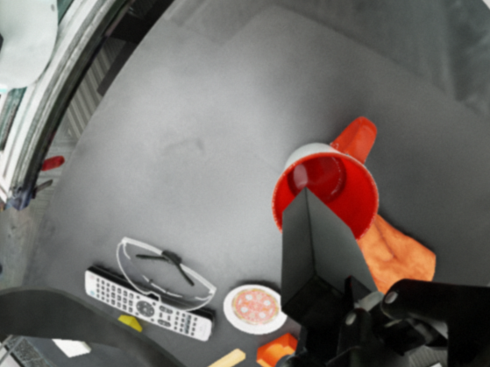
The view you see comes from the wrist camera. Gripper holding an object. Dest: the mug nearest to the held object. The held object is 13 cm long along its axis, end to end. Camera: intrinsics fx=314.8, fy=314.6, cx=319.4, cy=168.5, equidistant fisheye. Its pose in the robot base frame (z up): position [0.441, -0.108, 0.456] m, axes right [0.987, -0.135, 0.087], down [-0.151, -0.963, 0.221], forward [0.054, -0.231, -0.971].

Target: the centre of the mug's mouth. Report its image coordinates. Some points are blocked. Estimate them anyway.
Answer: [326, 205]
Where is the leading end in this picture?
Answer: [316, 219]
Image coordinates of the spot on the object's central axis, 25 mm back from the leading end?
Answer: [319, 231]
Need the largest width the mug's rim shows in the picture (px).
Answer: 100
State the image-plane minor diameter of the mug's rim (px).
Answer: 93
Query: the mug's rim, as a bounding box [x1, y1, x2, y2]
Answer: [275, 156, 375, 250]
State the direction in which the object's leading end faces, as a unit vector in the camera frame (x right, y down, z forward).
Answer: [-0.09, -0.22, 0.97]
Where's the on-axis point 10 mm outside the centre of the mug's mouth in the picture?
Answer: [327, 209]
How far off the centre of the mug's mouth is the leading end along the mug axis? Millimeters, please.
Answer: 3.1 mm
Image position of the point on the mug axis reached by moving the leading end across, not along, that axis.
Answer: [326, 207]
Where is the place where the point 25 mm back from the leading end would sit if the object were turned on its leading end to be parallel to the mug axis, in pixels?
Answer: [319, 231]
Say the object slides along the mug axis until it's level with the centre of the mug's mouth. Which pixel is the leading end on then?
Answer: [316, 218]
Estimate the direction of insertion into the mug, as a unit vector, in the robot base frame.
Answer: [0.00, 0.00, -1.00]
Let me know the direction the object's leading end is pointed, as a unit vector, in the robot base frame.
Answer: [-0.01, 0.00, -1.00]
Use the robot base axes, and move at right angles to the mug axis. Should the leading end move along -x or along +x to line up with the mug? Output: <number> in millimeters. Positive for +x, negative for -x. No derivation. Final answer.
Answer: 9.3
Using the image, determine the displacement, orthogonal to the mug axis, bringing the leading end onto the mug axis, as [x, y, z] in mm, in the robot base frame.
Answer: [9.3, 9.5, 0.0]
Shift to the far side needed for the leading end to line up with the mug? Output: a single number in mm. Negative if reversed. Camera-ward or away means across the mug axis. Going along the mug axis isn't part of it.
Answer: -8.5
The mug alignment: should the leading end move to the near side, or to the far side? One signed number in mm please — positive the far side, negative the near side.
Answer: -8.5
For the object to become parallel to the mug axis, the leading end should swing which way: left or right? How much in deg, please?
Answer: 0°
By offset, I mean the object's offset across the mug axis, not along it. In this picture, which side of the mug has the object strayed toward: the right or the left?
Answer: It has strayed toward the left.
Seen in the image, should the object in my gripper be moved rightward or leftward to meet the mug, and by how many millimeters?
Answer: Rightward, 10.3 mm
